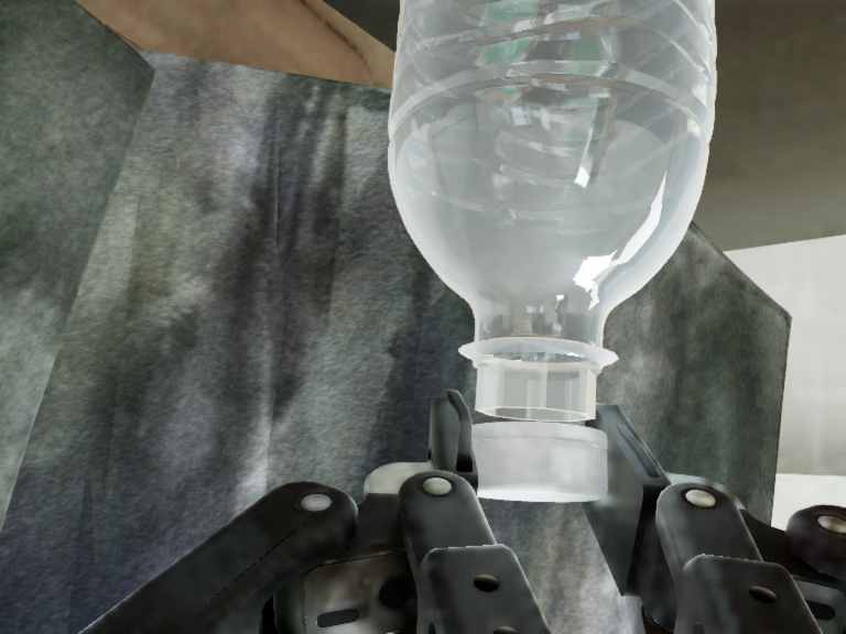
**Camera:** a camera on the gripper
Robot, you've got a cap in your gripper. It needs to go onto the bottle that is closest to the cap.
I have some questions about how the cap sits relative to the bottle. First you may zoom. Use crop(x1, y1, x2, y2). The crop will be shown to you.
crop(420, 330, 680, 590)
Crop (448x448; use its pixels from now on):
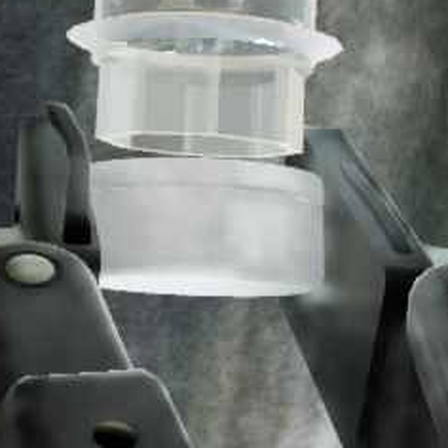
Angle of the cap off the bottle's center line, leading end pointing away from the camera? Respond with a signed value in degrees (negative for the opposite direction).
3
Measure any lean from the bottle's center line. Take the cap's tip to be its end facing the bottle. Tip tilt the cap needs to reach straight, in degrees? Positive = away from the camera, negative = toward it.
-3°
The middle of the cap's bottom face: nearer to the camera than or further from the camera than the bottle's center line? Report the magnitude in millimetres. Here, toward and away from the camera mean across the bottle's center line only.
1.7 mm further
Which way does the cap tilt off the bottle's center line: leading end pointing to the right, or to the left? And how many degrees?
2 degrees left
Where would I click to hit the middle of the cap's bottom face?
[194, 178]
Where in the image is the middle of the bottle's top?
[199, 145]
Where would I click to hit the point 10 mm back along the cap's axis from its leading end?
[193, 267]
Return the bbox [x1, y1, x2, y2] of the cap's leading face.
[69, 156, 322, 195]
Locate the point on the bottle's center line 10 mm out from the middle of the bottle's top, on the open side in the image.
[195, 235]
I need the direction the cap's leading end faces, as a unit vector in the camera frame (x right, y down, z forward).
[0.05, -0.96, 0.29]
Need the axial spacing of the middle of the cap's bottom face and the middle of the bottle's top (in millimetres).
3.5
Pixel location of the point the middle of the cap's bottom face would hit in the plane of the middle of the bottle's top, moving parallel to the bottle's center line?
[195, 147]
